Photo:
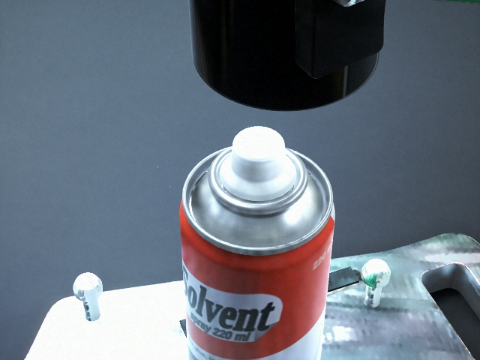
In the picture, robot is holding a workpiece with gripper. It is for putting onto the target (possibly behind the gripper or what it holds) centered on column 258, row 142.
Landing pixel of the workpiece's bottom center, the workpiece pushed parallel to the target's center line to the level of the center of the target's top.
(280,154)
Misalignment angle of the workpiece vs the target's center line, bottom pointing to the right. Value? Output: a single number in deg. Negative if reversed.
1
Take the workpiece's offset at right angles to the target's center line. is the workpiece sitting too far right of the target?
yes
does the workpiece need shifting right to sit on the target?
no
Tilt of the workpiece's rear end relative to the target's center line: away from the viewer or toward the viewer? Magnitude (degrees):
toward, 1°
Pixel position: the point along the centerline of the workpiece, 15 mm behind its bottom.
(285,5)
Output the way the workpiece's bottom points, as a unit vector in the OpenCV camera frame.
[0.02, 0.70, 0.72]
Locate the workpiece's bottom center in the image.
(285,49)
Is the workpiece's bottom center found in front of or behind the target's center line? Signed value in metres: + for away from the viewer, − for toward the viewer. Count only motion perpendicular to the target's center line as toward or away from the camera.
-0.005
